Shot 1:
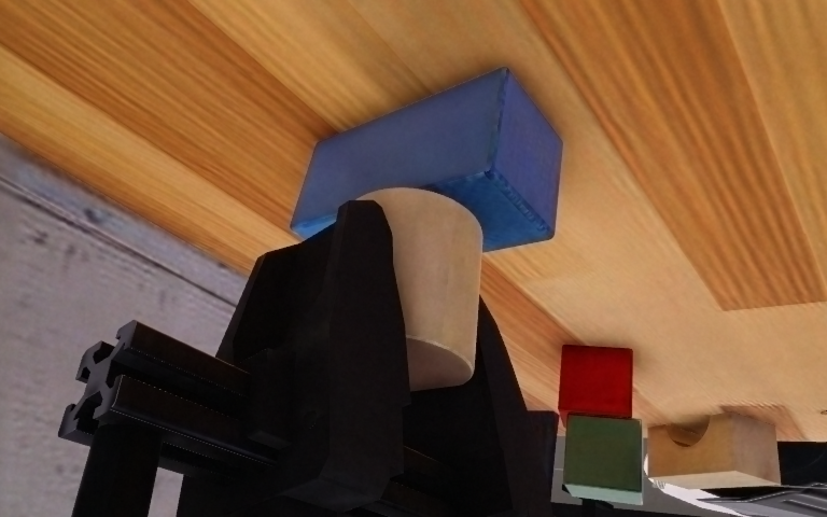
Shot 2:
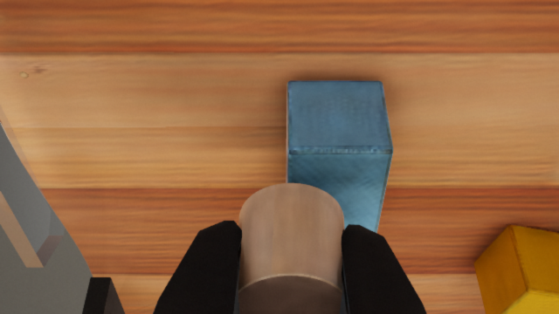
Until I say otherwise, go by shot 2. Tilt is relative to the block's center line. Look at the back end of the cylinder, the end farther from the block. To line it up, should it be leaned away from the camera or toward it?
Away
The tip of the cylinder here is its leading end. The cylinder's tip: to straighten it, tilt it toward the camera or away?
Toward, by 6°.
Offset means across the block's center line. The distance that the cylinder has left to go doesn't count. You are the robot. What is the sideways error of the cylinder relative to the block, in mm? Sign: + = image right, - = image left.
-12.3 mm
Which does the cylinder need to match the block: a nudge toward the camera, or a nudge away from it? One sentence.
It needs a nudge away from the camera.
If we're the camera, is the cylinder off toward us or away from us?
toward us
